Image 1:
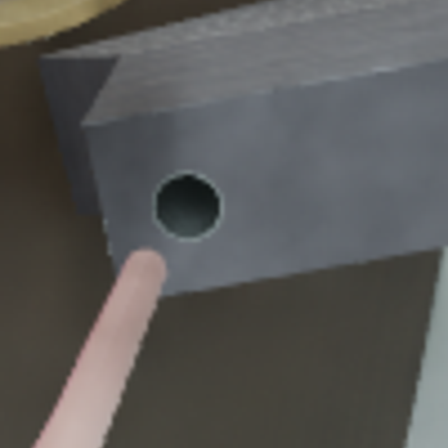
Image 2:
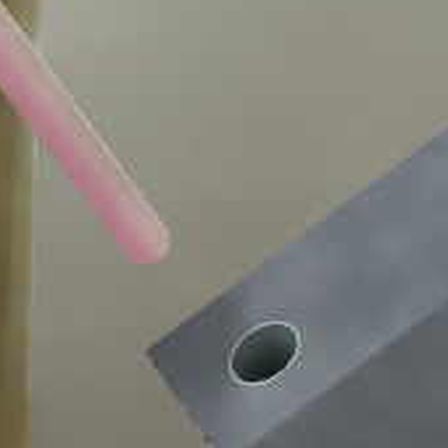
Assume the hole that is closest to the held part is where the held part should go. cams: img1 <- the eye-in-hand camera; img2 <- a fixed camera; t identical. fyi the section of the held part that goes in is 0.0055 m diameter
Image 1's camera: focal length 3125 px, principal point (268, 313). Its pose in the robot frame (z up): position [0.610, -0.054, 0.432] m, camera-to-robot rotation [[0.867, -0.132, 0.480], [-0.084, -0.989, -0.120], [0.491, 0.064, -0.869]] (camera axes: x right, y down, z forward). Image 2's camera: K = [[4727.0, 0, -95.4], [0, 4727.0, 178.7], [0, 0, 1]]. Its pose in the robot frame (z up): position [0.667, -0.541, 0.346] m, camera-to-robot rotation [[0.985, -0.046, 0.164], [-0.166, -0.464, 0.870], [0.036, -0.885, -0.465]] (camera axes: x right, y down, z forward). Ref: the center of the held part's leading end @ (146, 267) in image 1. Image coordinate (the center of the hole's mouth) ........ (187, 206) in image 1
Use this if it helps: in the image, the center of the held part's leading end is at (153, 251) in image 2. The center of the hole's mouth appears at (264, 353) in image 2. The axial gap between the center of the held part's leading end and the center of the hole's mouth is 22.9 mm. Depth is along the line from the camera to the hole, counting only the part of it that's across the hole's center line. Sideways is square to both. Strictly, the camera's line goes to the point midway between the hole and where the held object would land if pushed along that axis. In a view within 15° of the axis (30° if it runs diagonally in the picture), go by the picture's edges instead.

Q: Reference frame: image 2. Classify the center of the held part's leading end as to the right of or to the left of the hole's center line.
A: left

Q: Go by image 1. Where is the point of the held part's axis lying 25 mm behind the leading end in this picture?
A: (122, 323)

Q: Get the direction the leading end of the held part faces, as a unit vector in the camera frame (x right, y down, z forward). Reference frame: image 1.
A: [0.07, -0.27, 0.96]

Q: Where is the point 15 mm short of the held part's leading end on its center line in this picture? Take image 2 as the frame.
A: (89, 165)

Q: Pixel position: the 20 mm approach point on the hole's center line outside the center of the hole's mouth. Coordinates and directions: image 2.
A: (183, 245)

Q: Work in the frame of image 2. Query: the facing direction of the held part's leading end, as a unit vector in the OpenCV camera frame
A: [0.50, 0.63, 0.59]

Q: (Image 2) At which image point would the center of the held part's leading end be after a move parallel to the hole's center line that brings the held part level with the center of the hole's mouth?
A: (246, 374)

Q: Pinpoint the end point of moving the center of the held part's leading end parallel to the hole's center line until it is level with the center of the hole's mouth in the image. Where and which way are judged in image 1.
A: (166, 219)
